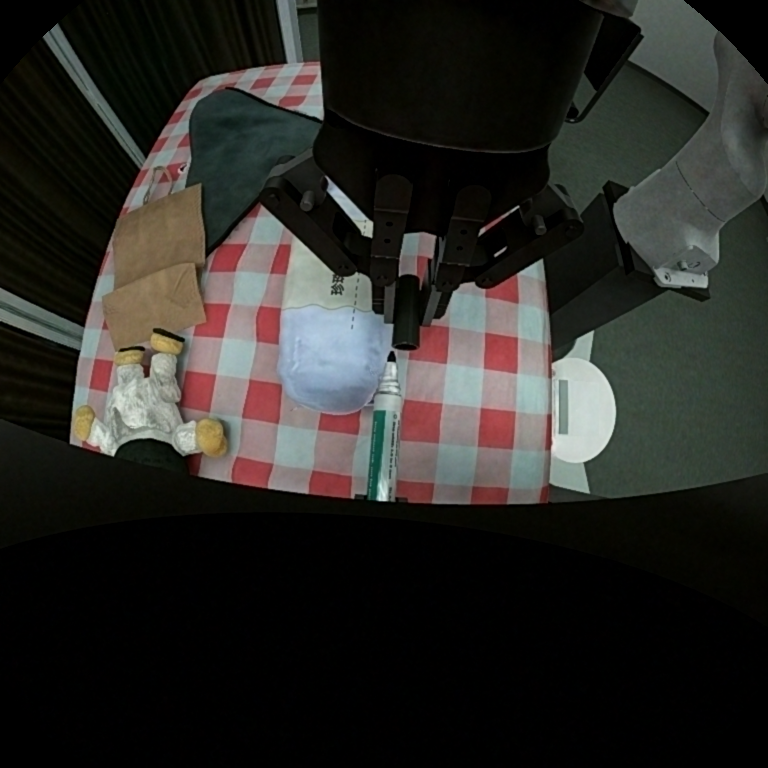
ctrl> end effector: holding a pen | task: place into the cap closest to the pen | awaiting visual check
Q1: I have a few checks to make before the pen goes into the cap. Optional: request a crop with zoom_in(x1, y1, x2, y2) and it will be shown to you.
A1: zoom_in(340, 310, 440, 410)
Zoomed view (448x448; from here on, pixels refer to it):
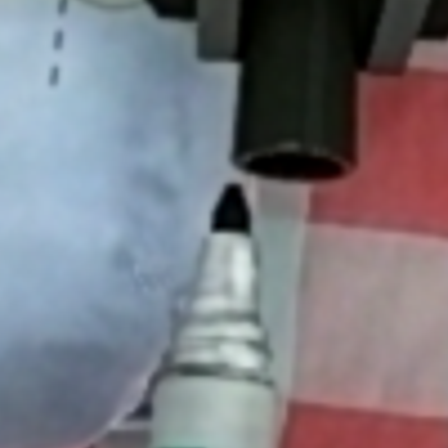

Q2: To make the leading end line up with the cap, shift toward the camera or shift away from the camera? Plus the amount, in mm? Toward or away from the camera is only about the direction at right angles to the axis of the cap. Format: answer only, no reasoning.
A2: 2.0 mm toward
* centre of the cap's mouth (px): [293, 166]
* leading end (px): [234, 183]
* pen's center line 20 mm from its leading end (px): [222, 336]
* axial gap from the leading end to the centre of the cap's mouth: 2.1 mm
